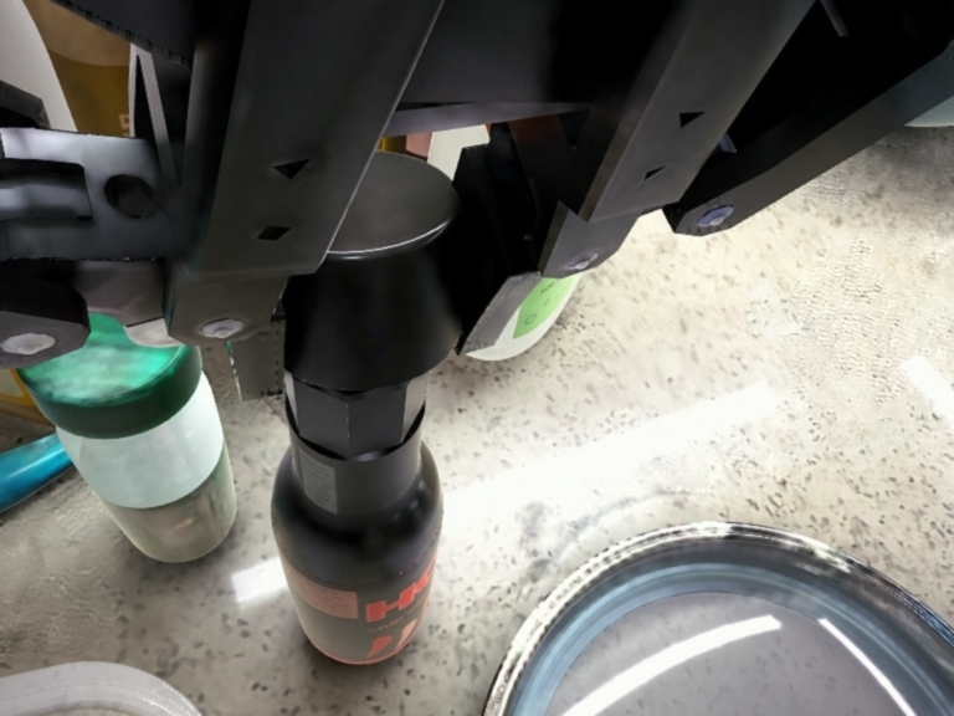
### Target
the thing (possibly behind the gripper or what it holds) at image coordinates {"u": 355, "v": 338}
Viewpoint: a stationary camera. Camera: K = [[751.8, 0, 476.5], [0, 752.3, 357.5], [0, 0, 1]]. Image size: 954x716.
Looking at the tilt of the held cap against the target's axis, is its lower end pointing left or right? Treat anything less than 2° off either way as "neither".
right
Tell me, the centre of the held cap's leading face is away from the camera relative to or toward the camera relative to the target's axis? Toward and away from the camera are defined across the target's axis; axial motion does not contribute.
toward
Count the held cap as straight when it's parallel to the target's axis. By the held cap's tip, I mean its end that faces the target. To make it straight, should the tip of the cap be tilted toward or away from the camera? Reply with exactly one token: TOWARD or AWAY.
AWAY
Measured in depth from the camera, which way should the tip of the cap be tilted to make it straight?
Away from the camera
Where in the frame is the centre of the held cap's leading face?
(366, 324)
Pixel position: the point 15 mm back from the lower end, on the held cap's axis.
(360, 252)
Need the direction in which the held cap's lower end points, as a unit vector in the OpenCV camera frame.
[-0.04, 0.75, 0.66]
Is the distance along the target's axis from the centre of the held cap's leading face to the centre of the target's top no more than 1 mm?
no
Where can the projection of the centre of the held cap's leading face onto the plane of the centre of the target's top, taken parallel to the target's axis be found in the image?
(365, 360)
